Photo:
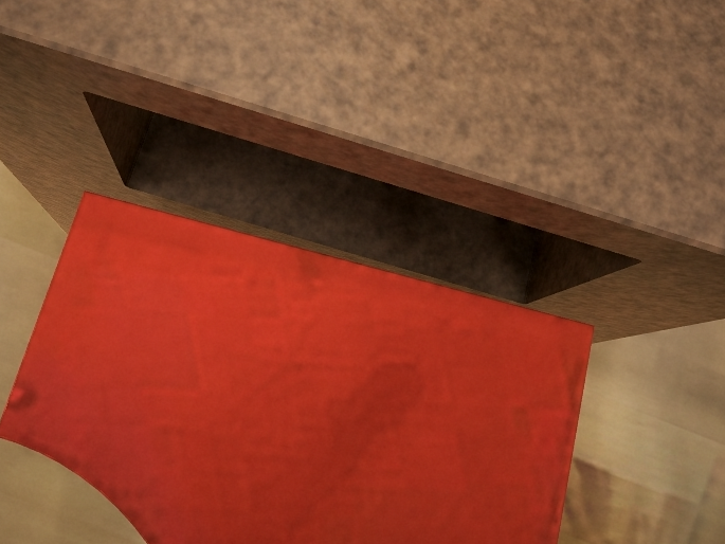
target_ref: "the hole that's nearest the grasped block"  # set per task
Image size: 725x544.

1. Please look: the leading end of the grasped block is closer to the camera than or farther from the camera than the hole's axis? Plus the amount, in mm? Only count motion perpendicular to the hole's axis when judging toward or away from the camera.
Farther, 8 mm

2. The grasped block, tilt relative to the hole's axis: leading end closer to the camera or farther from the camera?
Closer

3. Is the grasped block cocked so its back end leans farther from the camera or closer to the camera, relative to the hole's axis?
Farther

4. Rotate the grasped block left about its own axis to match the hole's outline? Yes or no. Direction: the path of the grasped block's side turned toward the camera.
No
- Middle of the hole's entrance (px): [346, 218]
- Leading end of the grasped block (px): [332, 280]
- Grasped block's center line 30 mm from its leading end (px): [282, 466]
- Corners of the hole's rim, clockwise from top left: [81, 90], [644, 261], [524, 304], [124, 186]
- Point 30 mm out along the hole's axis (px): [295, 411]
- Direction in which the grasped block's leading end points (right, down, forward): [0.25, -0.94, 0.24]
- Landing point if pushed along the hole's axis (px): [344, 233]
